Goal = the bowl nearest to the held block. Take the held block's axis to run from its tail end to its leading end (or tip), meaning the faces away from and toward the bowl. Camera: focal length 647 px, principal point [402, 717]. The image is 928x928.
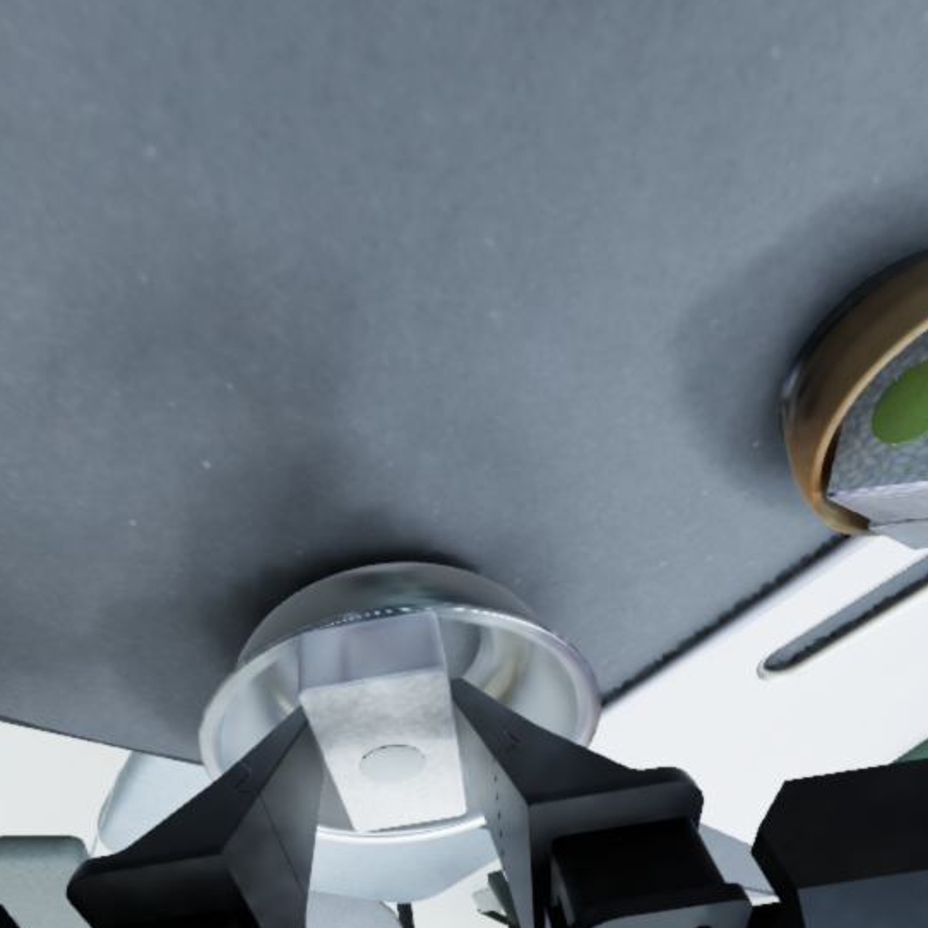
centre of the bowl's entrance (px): [402, 750]
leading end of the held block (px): [387, 705]
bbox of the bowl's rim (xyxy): [214, 619, 582, 837]
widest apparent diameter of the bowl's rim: 372 px
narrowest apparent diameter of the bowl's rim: 213 px
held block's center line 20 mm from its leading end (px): [394, 761]
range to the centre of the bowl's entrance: 21.3 cm
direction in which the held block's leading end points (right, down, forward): [-0.10, -0.78, 0.62]
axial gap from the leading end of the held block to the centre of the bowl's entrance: 2 mm
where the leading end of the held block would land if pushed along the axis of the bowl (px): [387, 701]

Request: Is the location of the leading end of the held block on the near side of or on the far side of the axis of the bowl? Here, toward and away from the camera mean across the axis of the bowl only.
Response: near side

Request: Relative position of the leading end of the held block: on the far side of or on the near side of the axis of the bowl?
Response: near side

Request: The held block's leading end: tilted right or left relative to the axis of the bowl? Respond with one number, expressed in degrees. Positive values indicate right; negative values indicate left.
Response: 0

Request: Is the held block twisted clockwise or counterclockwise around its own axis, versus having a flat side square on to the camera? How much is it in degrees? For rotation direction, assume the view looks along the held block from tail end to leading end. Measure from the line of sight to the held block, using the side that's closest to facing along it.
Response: counterclockwise, 5°

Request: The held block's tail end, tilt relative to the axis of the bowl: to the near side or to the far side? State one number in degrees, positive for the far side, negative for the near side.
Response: -1
